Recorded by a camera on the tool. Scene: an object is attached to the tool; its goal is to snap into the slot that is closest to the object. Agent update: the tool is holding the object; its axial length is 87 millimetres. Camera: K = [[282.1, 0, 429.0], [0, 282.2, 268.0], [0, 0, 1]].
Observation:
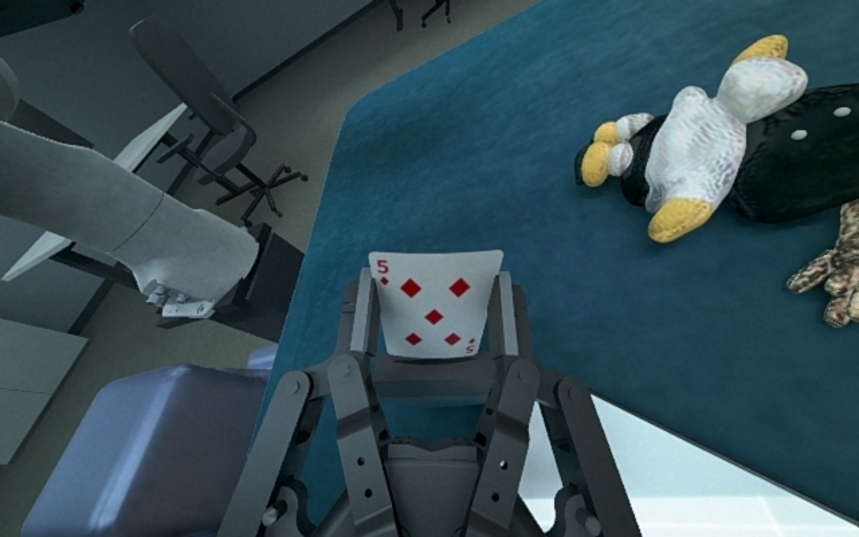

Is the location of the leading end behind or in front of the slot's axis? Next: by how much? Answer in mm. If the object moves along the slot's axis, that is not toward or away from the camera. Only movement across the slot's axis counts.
2 mm in front
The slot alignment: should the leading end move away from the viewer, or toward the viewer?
away
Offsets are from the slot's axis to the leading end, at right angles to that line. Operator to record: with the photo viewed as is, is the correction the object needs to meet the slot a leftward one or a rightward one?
Rightward
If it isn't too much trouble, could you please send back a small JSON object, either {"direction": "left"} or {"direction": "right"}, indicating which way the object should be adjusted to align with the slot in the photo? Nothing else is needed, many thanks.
{"direction": "right"}
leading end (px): [432, 356]
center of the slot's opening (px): [435, 362]
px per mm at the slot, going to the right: 1.5
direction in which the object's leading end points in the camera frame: [-0.01, 0.70, 0.71]
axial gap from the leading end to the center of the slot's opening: 12 mm
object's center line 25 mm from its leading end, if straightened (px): [430, 335]
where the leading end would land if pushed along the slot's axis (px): [433, 365]
